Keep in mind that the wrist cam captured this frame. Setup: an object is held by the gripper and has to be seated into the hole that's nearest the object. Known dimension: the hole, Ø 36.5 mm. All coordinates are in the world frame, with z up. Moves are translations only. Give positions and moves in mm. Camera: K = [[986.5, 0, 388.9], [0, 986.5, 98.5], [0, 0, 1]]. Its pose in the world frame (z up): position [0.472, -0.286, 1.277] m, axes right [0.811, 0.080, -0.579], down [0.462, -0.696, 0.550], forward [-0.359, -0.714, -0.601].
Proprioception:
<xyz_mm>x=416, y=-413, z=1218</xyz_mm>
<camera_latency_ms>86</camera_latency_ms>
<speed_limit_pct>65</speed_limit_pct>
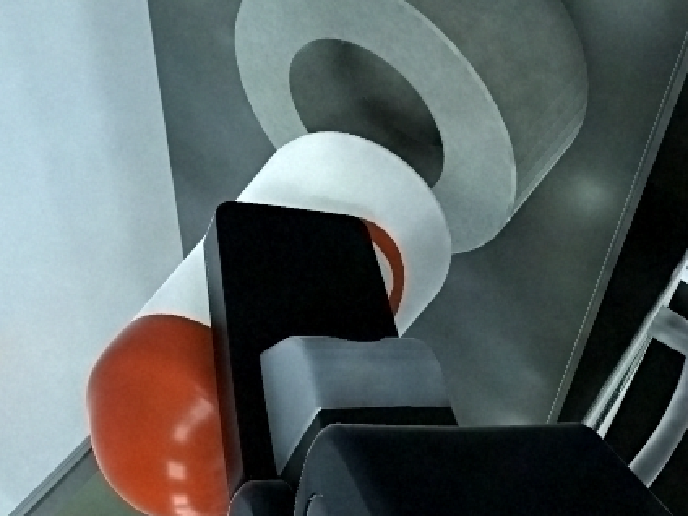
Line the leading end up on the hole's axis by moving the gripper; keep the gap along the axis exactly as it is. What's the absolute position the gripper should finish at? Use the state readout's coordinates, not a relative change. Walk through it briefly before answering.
Now at x=416, y=-413, z=1218
Move by x=-15, y=-4, z=0
x: 416 - 15 = 401
y: -413 - 4 = -417
z: 1218 + 0 = 1218
Answer: x=401, y=-417, z=1218
